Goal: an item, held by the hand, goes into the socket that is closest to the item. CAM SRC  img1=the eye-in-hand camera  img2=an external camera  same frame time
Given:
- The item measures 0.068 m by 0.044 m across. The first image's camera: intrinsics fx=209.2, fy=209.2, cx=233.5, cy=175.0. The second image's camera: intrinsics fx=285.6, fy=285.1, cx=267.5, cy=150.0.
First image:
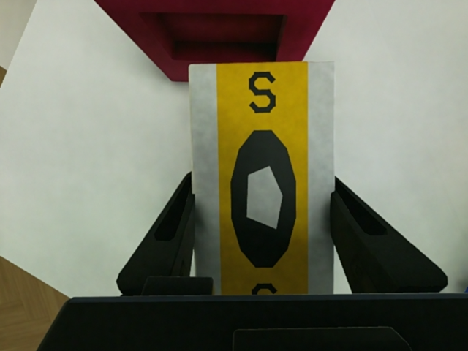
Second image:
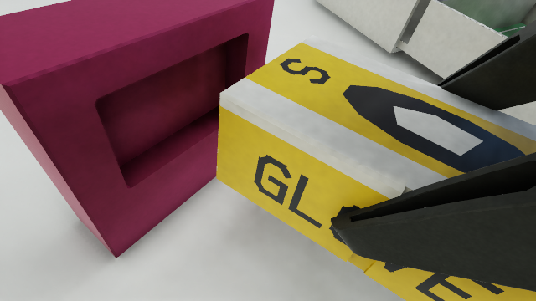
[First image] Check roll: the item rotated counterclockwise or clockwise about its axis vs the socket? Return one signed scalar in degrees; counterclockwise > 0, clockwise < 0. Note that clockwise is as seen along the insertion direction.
-3
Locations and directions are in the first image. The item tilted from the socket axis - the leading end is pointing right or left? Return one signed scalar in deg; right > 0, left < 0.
-4
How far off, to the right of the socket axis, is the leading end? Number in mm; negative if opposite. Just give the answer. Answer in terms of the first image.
23.5
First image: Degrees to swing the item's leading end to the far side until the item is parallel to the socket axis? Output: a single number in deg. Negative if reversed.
-1
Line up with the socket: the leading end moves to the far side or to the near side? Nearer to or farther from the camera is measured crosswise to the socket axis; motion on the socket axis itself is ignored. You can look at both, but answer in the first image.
far side
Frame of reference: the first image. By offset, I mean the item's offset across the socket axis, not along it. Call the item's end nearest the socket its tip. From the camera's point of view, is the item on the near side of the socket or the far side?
The near side.
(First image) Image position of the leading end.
(257, 80)
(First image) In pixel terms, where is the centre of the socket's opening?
(218, 42)
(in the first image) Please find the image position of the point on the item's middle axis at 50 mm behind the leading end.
(258, 169)
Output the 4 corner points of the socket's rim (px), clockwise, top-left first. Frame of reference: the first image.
(136, 12), (288, 14), (275, 63), (172, 59)
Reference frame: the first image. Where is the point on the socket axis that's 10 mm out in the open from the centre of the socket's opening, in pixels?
(217, 59)
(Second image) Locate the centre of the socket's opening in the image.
(190, 108)
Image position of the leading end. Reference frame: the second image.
(265, 102)
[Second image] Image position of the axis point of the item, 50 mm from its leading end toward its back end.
(370, 156)
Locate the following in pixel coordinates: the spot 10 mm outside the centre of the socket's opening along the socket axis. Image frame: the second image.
(207, 119)
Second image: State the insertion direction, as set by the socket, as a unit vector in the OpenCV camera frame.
[-0.78, -0.53, 0.32]
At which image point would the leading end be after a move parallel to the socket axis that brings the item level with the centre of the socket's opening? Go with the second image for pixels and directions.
(228, 80)
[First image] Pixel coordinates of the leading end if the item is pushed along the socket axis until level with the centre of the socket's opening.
(260, 39)
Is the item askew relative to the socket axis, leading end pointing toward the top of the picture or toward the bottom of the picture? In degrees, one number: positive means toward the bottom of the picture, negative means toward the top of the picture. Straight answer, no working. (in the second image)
4
